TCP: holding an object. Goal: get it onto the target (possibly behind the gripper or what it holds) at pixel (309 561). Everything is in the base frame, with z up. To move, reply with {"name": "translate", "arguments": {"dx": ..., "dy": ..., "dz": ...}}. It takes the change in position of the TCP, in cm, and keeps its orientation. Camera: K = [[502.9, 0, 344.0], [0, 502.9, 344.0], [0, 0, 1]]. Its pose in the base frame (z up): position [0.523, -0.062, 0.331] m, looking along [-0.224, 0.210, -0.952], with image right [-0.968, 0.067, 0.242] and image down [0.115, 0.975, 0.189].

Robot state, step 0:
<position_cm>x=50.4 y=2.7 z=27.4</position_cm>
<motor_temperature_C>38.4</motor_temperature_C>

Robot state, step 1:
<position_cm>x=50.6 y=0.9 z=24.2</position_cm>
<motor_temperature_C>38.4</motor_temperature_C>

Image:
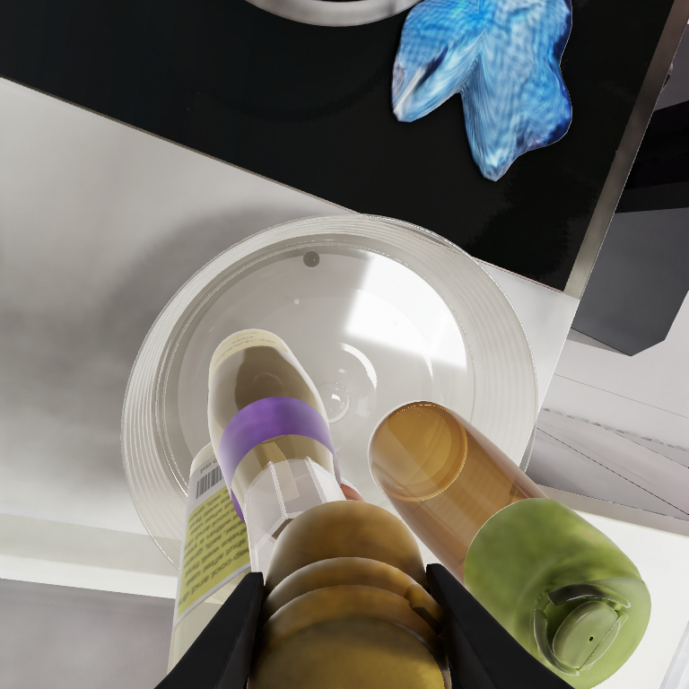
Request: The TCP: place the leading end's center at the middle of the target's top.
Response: {"name": "translate", "arguments": {"dx": 0.7, "dy": 0.2, "dz": -0.7}}

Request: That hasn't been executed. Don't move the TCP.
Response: {"name": "translate", "arguments": {"dx": 0.0, "dy": 0.0, "dz": 0.0}}

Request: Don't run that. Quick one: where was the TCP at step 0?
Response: x=50.4 y=2.7 z=27.4

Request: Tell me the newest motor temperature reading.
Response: 38.4 C
